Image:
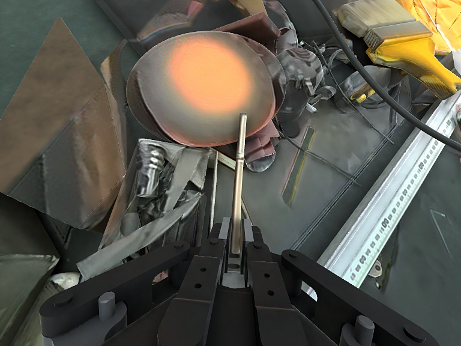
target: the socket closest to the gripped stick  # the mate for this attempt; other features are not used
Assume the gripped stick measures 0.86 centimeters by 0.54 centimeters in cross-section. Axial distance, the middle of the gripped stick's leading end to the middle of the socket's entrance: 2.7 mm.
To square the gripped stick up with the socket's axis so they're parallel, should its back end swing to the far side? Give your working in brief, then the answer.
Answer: If it were straight, the gripped stick would be seen about 74° from end-on
It's seen about 78° from end-on
Its back end leans 78 - 74 = 4° to the far side, so its leading end points to the near side
Answer: No
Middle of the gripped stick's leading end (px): [234, 253]
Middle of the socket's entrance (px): [231, 255]
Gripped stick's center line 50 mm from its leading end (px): [238, 188]
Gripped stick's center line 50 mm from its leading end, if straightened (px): [238, 187]
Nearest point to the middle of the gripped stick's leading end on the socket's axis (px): [232, 252]
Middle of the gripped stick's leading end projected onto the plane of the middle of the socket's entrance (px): [233, 256]
